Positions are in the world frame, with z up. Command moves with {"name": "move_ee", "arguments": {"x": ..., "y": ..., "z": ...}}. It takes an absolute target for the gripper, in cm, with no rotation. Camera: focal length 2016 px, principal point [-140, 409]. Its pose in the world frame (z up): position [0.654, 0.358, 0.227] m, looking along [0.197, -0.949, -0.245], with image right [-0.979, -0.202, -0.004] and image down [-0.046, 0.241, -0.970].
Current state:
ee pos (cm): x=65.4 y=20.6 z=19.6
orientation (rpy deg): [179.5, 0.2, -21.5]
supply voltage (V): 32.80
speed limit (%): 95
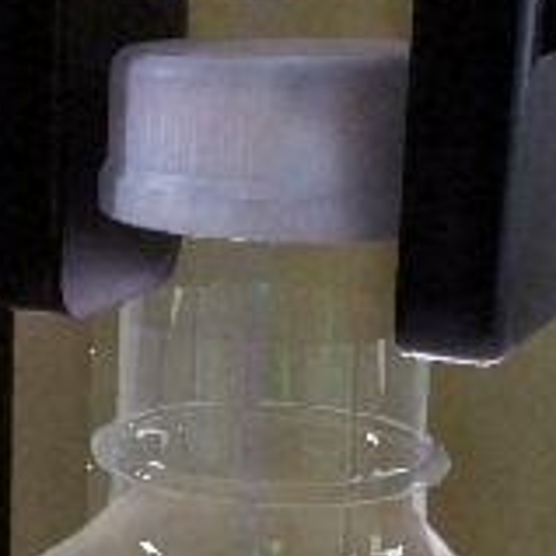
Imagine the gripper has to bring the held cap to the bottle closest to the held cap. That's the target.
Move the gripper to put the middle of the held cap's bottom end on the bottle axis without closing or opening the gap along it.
{"name": "move_ee", "arguments": {"x": 65.5, "y": 20.4, "z": 19.6}}
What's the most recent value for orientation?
[179.5, 0.2, -21.5]
